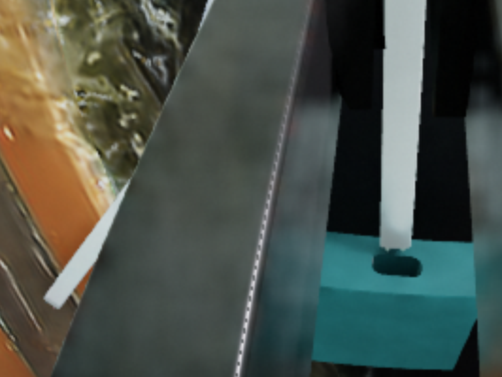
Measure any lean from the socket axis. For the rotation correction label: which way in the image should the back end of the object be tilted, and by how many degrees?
Right, 6.8°
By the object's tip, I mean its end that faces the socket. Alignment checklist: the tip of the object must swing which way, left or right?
left
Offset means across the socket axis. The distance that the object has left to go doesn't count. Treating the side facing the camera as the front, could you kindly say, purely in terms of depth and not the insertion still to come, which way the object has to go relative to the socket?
Toward the front
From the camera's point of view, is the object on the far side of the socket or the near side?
The far side
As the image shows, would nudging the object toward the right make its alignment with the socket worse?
No
